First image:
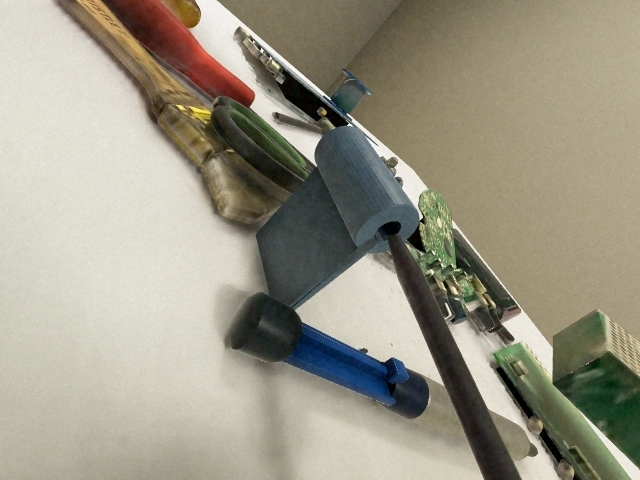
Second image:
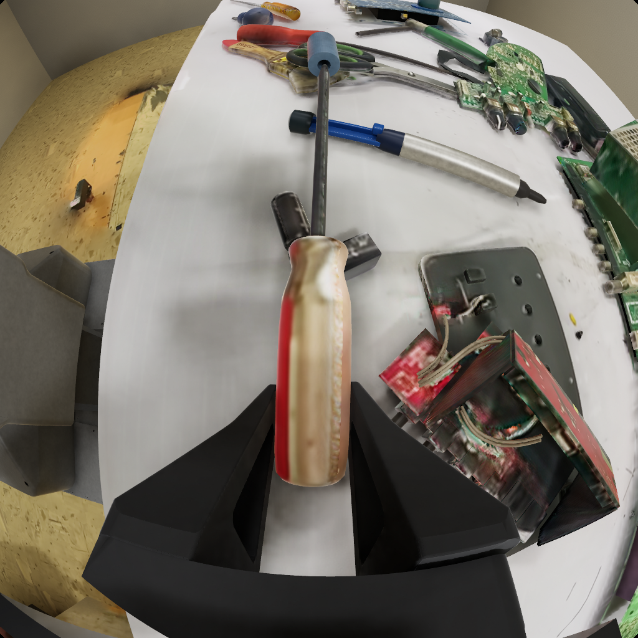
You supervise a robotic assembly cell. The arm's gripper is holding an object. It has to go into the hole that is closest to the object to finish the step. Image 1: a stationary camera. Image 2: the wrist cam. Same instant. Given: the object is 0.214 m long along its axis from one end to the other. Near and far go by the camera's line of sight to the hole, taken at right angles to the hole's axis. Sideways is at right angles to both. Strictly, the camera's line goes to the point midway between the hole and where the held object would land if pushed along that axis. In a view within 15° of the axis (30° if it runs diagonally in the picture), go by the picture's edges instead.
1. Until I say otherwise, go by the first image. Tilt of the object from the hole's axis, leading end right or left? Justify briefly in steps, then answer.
Leading end at [392, 236]
50 mm back along its center line: [480, 447]
If it were straight, that would be at [512, 437]
The difference has a component of 32.8 px left
At about 5.61 px/mm, that's 32.8 / 5.61 = 5.8 mm
Its back end leans asin(5.8 / 50) = 7° that way, so its leading end points right
=> Right
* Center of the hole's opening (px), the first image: [387, 231]
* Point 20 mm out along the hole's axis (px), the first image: [422, 290]
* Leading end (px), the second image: [324, 66]
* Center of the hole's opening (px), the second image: [324, 65]
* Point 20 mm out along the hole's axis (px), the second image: [325, 79]
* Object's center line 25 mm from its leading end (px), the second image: [323, 88]
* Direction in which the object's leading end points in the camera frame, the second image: [0.03, -0.98, 0.19]
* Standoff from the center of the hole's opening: 2.3 mm
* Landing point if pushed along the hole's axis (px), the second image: [324, 64]
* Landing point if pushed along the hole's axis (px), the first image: [389, 230]

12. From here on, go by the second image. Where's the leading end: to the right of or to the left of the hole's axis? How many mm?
0.3 mm right

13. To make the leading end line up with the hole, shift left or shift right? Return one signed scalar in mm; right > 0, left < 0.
-0.3
